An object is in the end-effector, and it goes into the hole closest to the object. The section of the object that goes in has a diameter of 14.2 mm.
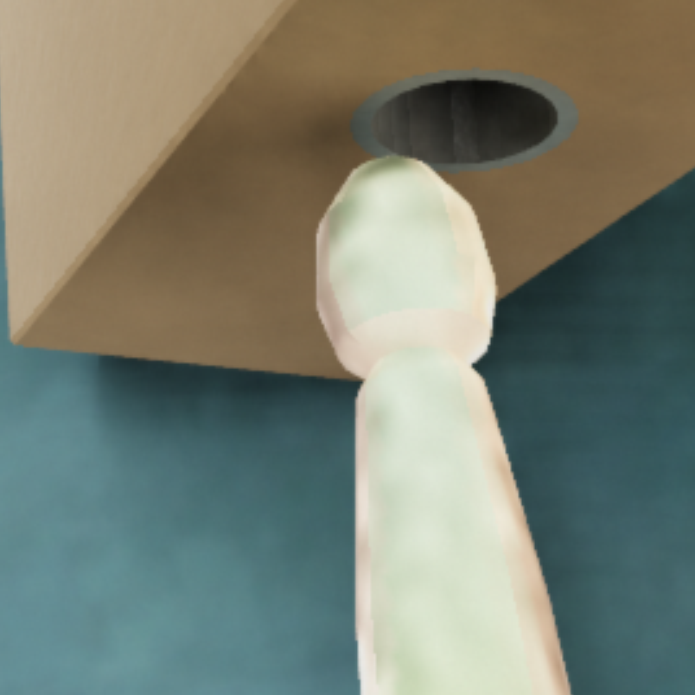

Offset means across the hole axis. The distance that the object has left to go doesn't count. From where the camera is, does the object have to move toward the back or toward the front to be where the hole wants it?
back
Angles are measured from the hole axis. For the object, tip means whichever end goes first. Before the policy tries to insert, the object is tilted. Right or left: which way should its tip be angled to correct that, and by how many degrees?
Right, 4 degrees
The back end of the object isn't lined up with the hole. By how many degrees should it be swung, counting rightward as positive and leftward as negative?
-4°
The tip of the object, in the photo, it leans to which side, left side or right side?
left
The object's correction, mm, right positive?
6.4 mm
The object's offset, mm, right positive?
-6.4 mm
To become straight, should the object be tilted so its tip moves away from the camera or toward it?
It should be tilted so its tip moves toward the camera.
